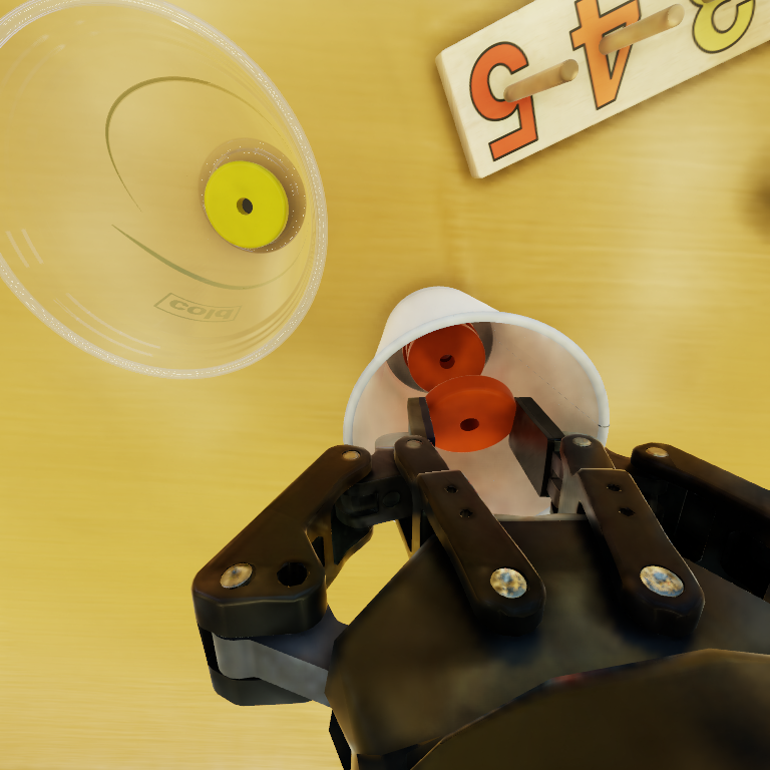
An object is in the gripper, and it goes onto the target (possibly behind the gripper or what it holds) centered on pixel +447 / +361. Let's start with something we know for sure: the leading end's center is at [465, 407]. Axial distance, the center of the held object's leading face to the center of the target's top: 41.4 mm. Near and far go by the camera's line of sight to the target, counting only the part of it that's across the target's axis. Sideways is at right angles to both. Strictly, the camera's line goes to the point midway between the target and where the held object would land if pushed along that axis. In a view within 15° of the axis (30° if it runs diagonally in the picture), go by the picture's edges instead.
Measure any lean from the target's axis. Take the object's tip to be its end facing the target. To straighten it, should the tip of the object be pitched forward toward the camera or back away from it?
The tip should be pitched back away from the camera.

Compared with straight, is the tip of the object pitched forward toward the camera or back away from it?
The tip is pitched forward toward the camera.

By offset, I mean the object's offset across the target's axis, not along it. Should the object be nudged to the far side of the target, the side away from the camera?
No

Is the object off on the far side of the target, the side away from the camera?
Yes
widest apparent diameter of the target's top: 78 px
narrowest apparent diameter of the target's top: 70 px
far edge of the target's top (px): [460, 393]
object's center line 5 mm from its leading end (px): [467, 416]
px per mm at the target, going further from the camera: 1.9
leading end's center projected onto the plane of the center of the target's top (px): [449, 368]
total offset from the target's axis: 3.7 mm
